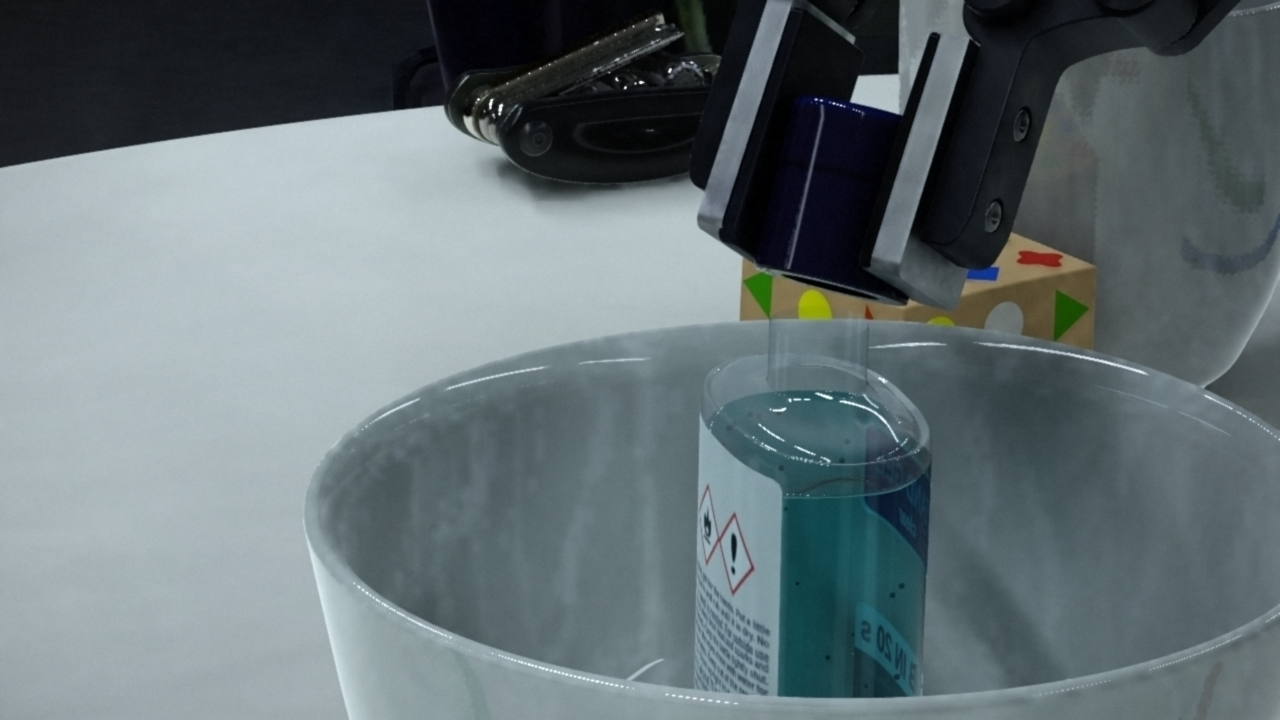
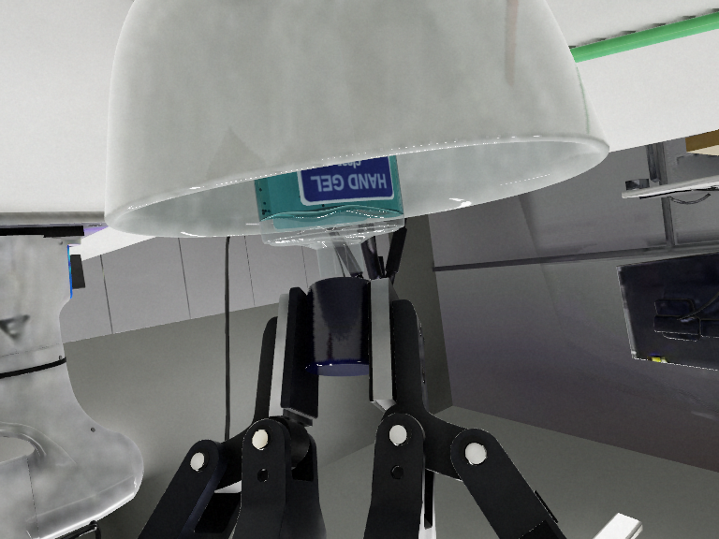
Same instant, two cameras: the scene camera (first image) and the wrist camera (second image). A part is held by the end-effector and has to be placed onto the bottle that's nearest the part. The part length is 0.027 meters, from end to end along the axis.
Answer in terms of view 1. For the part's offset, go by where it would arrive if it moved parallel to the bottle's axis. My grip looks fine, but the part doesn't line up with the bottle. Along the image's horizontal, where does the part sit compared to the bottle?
To the right of it.
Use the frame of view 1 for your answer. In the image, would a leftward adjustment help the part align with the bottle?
Yes
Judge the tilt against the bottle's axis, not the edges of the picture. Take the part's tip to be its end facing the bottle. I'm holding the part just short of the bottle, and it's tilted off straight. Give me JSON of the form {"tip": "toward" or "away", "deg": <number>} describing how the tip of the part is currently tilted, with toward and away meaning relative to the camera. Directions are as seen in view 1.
{"tip": "toward", "deg": 22}
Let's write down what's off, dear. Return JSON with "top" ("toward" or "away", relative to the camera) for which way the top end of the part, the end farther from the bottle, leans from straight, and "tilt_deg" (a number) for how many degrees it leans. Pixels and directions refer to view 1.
{"top": "away", "tilt_deg": 22}
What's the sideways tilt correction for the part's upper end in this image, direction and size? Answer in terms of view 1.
Left, 13°
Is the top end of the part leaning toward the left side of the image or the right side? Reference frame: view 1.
Right side
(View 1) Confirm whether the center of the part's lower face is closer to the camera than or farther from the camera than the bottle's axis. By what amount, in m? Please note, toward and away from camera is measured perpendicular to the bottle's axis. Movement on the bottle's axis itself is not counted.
Farther, 0.0017 m
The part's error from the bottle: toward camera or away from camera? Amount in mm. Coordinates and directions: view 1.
Away from camera, 1.7 mm.
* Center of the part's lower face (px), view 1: (829, 287)
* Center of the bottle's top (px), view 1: (815, 380)
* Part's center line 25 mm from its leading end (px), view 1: (870, 126)
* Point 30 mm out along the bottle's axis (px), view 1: (821, 190)
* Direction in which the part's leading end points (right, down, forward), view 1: [-0.25, 0.97, -0.03]
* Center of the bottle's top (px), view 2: (338, 247)
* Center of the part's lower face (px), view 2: (343, 289)
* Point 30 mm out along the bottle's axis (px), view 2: (350, 334)
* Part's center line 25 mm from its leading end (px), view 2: (344, 365)
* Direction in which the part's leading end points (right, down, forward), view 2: [-0.02, -0.92, 0.39]
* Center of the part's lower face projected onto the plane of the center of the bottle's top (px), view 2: (337, 246)
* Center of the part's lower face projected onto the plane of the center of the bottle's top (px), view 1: (827, 377)
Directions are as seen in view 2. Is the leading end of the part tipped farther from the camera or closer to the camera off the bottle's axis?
Farther
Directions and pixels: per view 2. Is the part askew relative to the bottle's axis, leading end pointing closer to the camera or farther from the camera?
Farther
